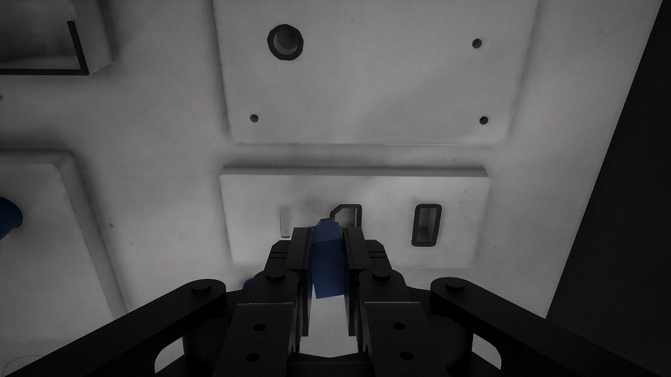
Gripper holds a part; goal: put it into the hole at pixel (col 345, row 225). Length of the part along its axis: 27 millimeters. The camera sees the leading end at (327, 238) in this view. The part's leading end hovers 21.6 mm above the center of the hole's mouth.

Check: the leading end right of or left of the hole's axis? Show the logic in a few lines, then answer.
Leading end at (327, 238), hole at (345, 225)
Gap along the axis ≈ 21.6 mm
Pushed straight in, it lands at (328, 209)
Its miss has a component of 16.9 px left
Scale that way ≈ 2.22 px/mm
Offset = 16.9 / 2.22 = 7.6 mm
=> Left
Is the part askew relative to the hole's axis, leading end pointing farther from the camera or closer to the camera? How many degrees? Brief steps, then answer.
If it were straight, the part would be seen about 37° from end-on
It's seen about 23° from end-on
Its back end leans 37 - 23 = 14° closer to the camera, so its leading end points farther from the camera
=> 14 deg farther
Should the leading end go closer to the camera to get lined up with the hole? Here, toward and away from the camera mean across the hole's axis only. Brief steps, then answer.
Leading end at (327, 238), hole at (345, 225)
Gap along the axis ≈ 21.6 mm
Pushed straight in, it lands at (328, 209)
Its miss has a component of 16.0 px closer to the camera
Scale that way ≈ 1.83 px/mm
Offset = 16.0 / 1.83 = 8.7 mm
=> No
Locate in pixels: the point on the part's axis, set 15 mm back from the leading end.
(327, 254)
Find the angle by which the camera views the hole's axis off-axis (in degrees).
36
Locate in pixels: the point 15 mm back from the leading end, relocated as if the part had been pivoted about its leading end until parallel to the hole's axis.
(326, 263)
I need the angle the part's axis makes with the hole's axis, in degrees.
15
